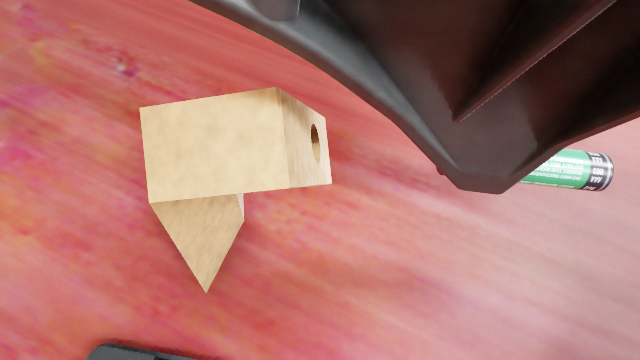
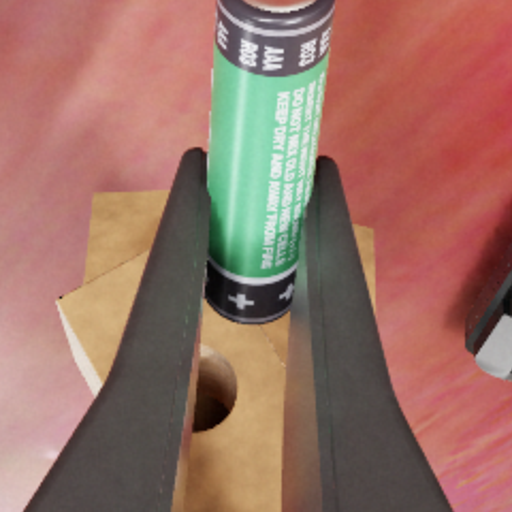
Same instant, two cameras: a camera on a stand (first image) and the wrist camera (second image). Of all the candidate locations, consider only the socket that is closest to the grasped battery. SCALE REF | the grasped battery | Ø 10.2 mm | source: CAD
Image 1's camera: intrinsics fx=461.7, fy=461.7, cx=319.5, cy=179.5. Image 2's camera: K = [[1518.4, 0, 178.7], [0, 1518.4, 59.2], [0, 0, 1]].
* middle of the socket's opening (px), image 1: (315, 143)
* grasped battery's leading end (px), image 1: (437, 154)
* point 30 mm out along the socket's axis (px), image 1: (429, 129)
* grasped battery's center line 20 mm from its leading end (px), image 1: (512, 162)
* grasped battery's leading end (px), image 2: (249, 294)
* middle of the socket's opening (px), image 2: (193, 387)
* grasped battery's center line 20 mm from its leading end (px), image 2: (260, 168)
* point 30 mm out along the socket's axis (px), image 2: (189, 320)
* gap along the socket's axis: 31.2 mm
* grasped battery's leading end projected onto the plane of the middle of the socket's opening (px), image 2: (244, 367)
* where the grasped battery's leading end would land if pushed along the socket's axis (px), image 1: (317, 168)
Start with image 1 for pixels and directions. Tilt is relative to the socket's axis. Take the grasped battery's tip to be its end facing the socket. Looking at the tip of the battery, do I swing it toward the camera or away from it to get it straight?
Away
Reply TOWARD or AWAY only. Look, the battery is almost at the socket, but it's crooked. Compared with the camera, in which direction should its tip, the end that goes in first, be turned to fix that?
AWAY
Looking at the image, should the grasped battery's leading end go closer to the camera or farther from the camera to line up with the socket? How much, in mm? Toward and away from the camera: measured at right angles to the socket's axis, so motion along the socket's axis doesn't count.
1.4 mm farther
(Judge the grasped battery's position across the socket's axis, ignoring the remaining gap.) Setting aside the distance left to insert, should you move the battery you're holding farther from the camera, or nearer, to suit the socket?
Farther
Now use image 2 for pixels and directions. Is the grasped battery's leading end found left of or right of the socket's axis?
right
